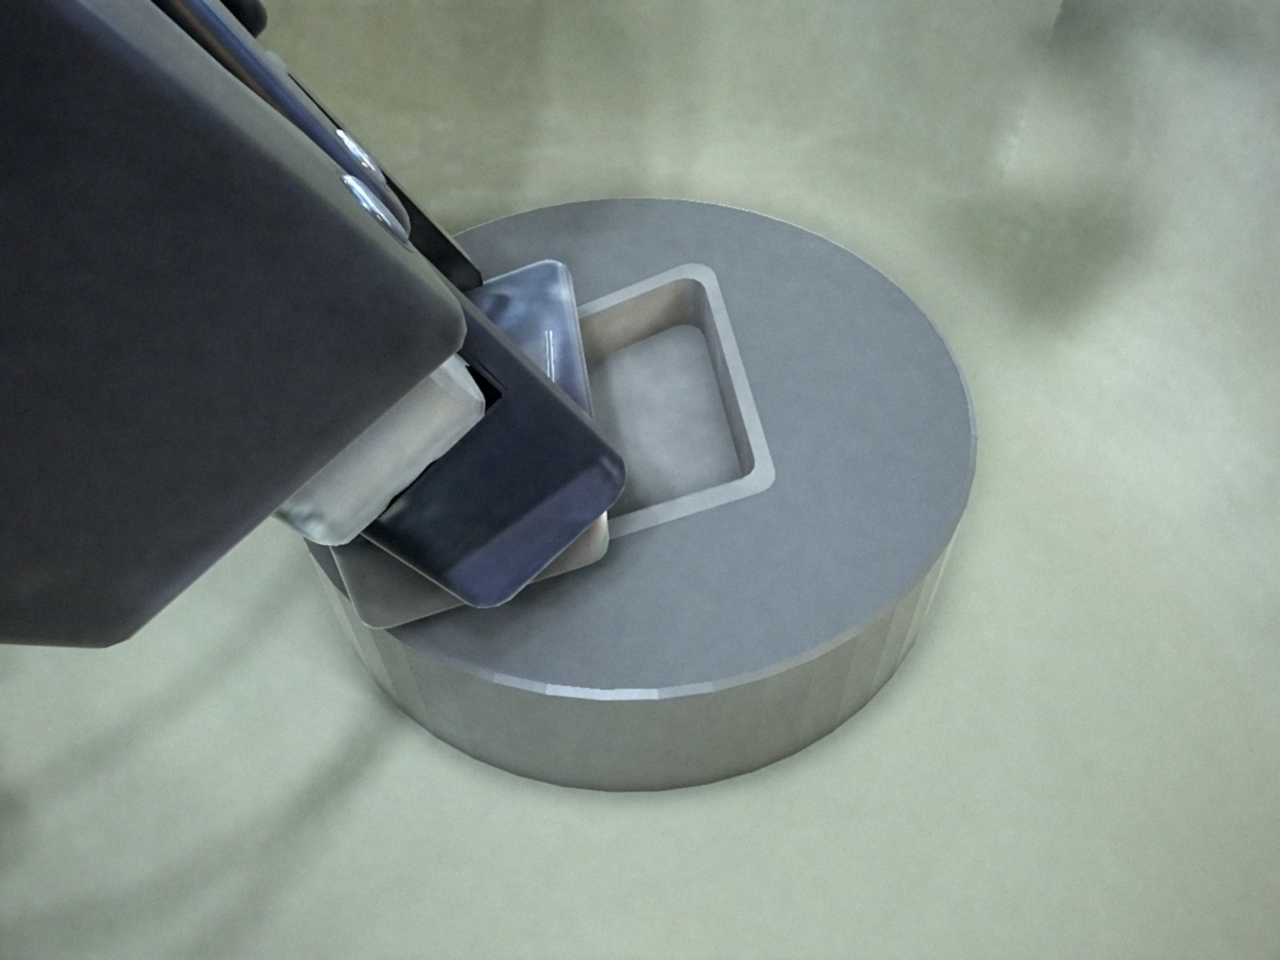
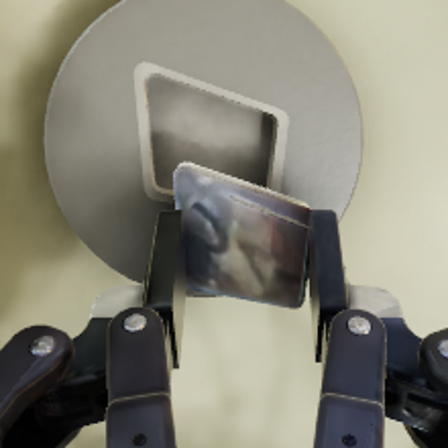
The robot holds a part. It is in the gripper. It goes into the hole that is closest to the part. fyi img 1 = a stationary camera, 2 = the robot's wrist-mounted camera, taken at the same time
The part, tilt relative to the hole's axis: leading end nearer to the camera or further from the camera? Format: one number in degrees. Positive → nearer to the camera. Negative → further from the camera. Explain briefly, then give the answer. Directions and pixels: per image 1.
Leading end at [481, 472]
10 mm back along its center line: [469, 414]
If it were straight, that would be at [470, 418]
The difference has a component of 3.5 px further from the camera
At about 5.95 px/mm, that's 3.5 / 5.95 = 0.6 mm
Its back end leans asin(0.6 / 10) = 3° that way, so its leading end points nearer to the camera
Answer: +3
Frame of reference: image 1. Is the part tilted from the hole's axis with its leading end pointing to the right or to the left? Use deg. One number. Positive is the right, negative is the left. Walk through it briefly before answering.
Leading end at [481, 472]
10 mm back along its center line: [469, 414]
If it were straight, that would be at [470, 418]
The difference has a component of 1.0 px to the left
At about 8.42 px/mm, that's 1.0 / 8.42 = 0.1 mm
Its back end leans asin(0.1 / 10) = 1° that way, so its leading end points to the right
Answer: +1
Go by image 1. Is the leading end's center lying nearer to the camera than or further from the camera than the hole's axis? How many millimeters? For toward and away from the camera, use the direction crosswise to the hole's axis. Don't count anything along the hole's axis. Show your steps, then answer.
Leading end at [481, 472], hole at [629, 391]
Gap along the axis ≈ 5.5 mm
Pushed straight in, it lands at [487, 500]
Its miss has a component of 92.2 px nearer to the camera
Scale that way ≈ 5.35 px/mm
Offset = 92.2 / 5.35 = 17.2 mm
Answer: nearer, 17.2 mm
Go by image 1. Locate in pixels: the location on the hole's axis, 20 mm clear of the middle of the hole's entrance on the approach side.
[625, 280]
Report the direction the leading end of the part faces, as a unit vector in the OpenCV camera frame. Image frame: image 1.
[0.04, 0.69, 0.72]
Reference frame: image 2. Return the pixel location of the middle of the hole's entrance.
[207, 143]
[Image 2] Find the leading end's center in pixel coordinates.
[239, 229]
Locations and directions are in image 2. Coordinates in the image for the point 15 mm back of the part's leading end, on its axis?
[240, 239]
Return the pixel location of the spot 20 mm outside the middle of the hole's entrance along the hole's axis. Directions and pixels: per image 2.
[209, 149]
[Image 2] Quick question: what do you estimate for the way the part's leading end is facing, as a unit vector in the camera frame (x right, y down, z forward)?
[-0.03, -0.13, 0.99]
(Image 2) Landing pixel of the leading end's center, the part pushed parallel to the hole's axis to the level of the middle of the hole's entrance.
[237, 225]
